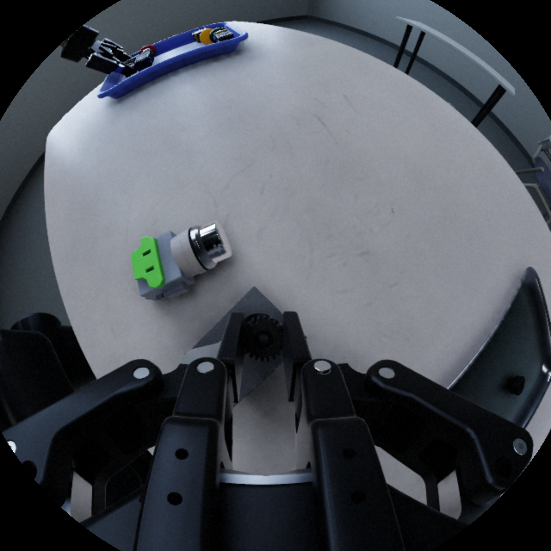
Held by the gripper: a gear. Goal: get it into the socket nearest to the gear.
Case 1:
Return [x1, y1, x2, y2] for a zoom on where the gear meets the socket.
[250, 280, 350, 380]
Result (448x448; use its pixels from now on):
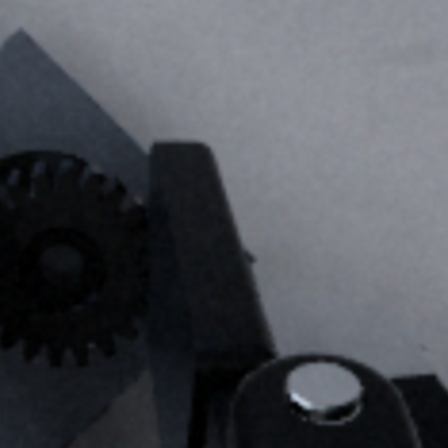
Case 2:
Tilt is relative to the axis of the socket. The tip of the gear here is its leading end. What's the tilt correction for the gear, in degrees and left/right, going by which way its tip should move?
5° right
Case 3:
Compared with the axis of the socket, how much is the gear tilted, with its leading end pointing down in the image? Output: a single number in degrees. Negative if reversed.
-6
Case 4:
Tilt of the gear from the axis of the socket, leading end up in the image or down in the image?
up
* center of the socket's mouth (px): (40, 244)
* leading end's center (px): (61, 251)
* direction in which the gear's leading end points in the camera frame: [-0.05, 0.11, 0.99]
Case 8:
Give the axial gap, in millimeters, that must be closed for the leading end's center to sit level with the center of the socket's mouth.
Unclear when looking along the axis: about 1 to 14 mm. A look from the side would help.
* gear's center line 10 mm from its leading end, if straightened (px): (53, 258)
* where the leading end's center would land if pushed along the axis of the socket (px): (65, 248)
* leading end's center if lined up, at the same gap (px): (36, 247)
